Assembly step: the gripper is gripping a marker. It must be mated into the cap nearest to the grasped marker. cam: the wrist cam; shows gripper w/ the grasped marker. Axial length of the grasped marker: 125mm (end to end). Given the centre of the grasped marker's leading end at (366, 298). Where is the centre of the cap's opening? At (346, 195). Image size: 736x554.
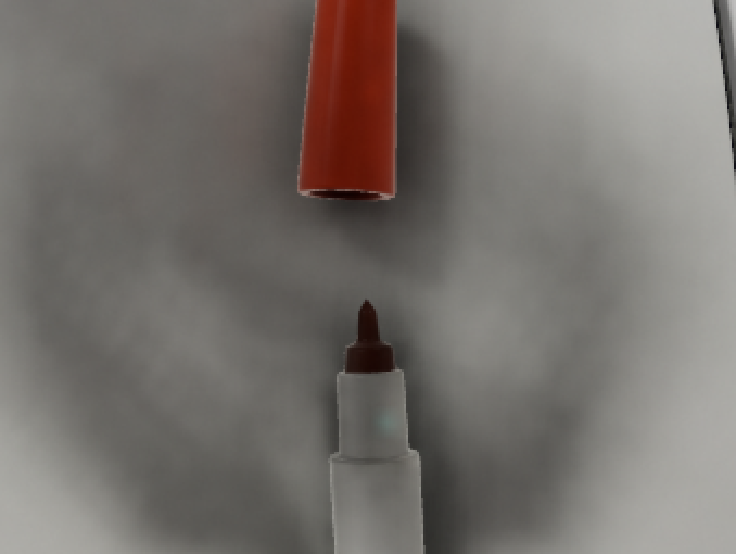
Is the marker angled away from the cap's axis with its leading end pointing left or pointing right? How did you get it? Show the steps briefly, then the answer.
Leading end at (366, 298)
30 mm back along its center line: (375, 477)
If it were straight, that would be at (359, 477)
The difference has a component of 16.2 px right
At about 5.98 px/mm, that's 16.2 / 5.98 = 2.7 mm
Its tail end leans asin(2.7 / 30) = 5° that way, so its leading end points left
=> Left
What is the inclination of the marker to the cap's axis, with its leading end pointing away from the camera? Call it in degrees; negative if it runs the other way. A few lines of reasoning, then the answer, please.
Leading end at (366, 298)
30 mm back along its center line: (375, 477)
If it were straight, that would be at (359, 477)
The difference has a component of 0.2 px closer to the camera
At about 1.23 px/mm, that's 0.2 / 1.23 = 0.2 mm
Its tail end leans asin(0.2 / 30) = 0° that way
=> 0
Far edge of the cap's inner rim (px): (346, 199)
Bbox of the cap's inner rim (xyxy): [310, 190, 382, 199]
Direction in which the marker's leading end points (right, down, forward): [-0.05, -1.00, 0.06]
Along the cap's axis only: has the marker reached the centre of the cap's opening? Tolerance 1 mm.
No
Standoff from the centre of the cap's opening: 17.0 mm
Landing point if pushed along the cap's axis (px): (371, 196)
